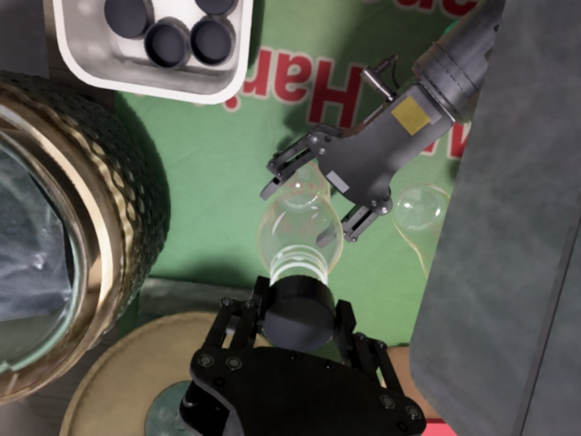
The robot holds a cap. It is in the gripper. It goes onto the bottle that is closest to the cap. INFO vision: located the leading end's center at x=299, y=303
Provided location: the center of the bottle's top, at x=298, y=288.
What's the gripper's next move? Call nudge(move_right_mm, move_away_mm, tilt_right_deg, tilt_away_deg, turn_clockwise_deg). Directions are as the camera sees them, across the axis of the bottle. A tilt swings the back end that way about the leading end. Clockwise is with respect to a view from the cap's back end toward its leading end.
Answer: nudge(-0.6, -6.1, 1, -5, 0)
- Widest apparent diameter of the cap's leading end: 70 px
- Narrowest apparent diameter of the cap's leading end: 55 px
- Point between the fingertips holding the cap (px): x=300, y=302
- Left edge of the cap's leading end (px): x=264, y=302
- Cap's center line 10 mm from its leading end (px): x=298, y=315
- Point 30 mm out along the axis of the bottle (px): x=298, y=321
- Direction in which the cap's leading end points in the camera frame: [0.06, -0.45, 0.89]
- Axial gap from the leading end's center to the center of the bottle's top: 5.9 mm
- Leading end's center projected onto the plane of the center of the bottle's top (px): x=299, y=297
